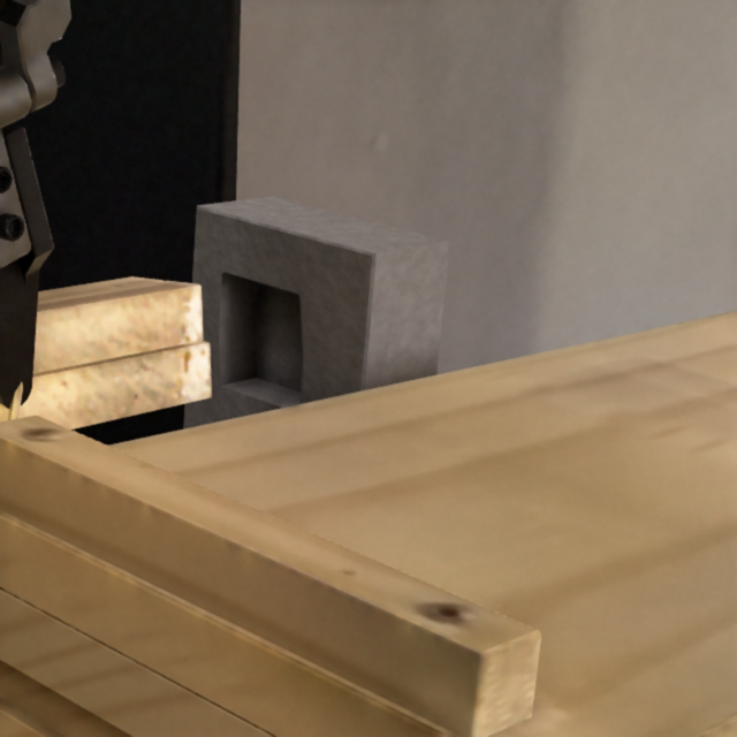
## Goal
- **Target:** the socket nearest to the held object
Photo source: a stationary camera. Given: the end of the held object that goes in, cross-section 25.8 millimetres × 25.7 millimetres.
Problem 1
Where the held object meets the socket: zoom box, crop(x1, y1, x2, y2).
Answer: crop(0, 80, 400, 480)
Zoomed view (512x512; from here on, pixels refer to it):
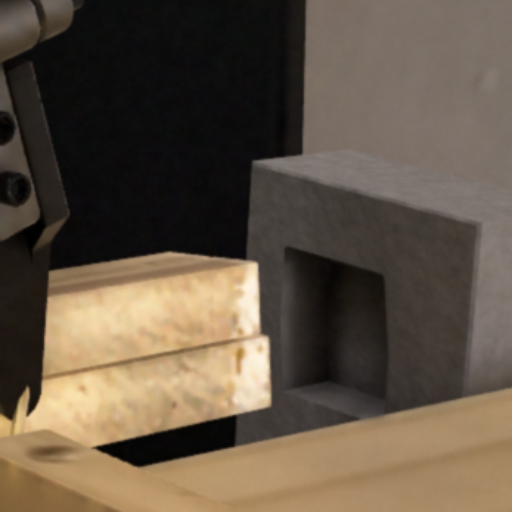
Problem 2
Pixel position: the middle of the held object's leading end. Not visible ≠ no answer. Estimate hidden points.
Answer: (221, 327)
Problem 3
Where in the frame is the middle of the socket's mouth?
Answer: (333, 335)
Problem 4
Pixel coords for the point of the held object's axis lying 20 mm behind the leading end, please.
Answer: (137, 343)
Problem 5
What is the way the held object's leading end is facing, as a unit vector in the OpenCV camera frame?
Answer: [0.65, -0.15, 0.74]
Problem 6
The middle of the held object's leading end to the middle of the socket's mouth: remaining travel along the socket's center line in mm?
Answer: 32.5 mm
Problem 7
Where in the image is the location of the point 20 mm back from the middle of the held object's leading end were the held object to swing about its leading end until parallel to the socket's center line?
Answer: (137, 343)
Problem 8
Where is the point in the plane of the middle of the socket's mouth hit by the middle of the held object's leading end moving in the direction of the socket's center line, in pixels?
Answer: (346, 303)
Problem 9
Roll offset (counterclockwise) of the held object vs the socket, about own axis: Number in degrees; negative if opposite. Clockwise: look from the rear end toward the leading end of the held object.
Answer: 8
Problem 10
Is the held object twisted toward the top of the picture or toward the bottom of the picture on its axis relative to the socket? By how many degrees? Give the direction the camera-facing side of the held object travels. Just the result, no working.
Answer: Up, 8 degrees
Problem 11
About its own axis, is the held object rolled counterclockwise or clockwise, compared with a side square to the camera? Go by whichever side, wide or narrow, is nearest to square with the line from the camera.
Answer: Clockwise
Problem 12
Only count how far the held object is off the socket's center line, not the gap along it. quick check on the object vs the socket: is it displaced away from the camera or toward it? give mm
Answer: toward the camera, 5.1 mm
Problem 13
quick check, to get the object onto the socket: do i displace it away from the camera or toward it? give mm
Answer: away from the camera, 5.1 mm
